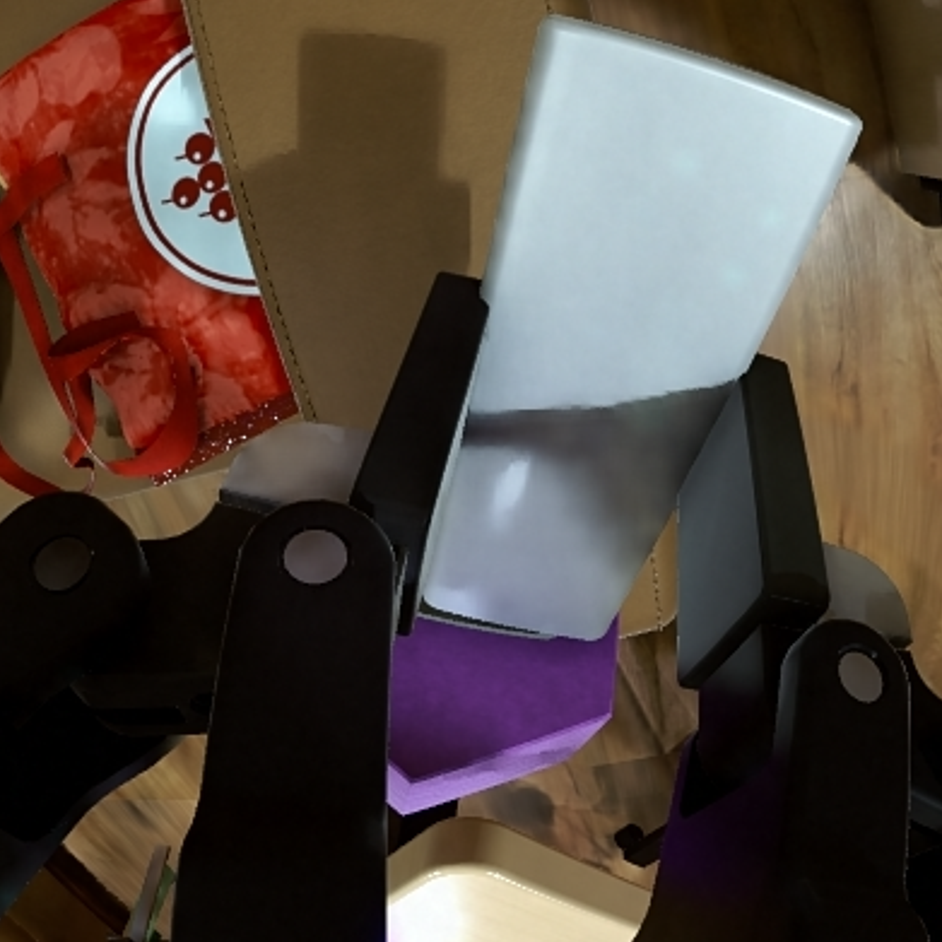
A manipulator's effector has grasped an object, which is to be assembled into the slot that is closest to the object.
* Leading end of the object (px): (514, 611)
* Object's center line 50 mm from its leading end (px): (595, 386)
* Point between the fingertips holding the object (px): (594, 371)
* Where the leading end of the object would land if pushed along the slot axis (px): (513, 614)
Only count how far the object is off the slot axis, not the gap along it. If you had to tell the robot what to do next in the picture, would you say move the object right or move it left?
I'd say move it left.
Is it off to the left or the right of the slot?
right
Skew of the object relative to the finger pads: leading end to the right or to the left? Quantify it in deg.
Right, 0.6 deg
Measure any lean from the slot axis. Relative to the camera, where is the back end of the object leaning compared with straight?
Away from the camera
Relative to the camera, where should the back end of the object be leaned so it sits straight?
Toward the camera
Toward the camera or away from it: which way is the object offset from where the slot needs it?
Toward
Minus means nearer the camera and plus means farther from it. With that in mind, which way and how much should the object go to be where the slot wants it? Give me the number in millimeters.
+1.1 mm
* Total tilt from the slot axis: 7.2 deg
